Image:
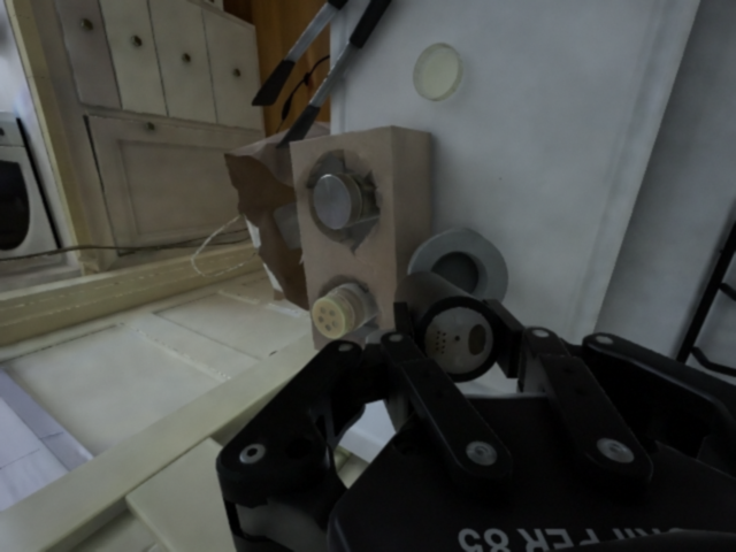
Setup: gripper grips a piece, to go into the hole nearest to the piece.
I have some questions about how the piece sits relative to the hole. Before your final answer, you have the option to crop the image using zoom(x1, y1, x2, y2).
zoom(330, 140, 550, 360)
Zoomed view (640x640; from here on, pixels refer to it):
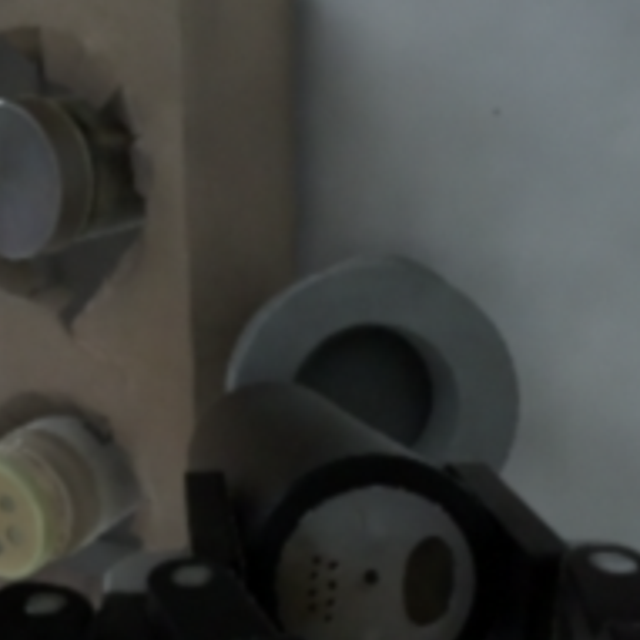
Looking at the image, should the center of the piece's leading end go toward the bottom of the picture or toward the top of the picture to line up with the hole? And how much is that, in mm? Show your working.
Leading end at (271, 464), hole at (373, 407)
Gap along the axis ≈ 12.6 mm
Pushed straight in, it lands at (267, 456)
Its miss has a component of 50.8 px toward the bottom of the picture
Scale that way ≈ 3.92 px/mm
Offset = 50.8 / 3.92 = 13.0 mm
Answer: Up, 13.0 mm
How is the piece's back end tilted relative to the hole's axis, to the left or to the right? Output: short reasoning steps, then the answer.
Leading end at (271, 464)
50 mm back along its center line: (311, 516)
If it were straight, that would be at (291, 508)
The difference has a component of 20.9 px to the right
At about 5.4 px/mm, that's 20.9 / 5.4 = 3.9 mm
Its back end leans asin(3.9 / 50) = 4° that way, so its leading end points to the left
Answer: Right
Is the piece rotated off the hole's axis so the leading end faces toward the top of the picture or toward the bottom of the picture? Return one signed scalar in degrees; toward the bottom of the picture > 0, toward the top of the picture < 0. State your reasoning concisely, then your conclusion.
Leading end at (271, 464)
50 mm back along its center line: (311, 516)
If it were straight, that would be at (291, 508)
The difference has a component of 8.0 px toward the bottom of the picture
At about 5.23 px/mm, that's 8.0 / 5.23 = 1.5 mm
Its back end leans asin(1.5 / 50) = 2° that way, so its leading end points toward the top of the picture
Answer: -2
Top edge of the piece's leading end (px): (272, 380)
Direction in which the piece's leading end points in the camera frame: [0.02, -0.12, 0.99]
